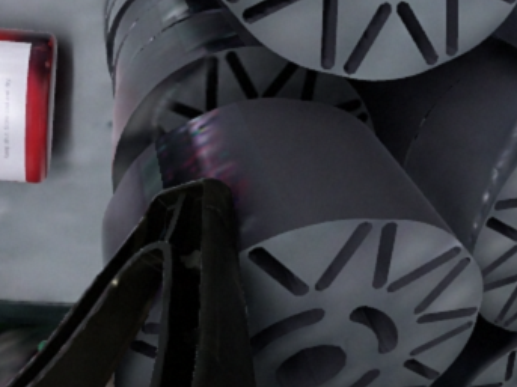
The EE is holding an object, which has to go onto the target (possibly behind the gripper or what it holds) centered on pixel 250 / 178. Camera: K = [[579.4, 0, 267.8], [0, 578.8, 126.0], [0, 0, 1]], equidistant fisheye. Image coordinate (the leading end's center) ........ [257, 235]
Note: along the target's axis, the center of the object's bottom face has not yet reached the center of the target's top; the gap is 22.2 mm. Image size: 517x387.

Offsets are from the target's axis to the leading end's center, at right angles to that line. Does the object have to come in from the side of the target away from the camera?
Yes
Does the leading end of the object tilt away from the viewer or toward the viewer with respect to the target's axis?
Toward
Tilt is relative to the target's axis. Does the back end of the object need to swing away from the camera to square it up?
No
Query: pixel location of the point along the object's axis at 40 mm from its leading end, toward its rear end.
[310, 366]
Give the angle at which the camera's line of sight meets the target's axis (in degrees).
31 degrees
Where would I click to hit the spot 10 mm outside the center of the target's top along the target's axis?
[258, 197]
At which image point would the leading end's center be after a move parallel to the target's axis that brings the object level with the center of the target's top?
[239, 190]
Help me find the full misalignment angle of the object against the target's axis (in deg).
7 degrees
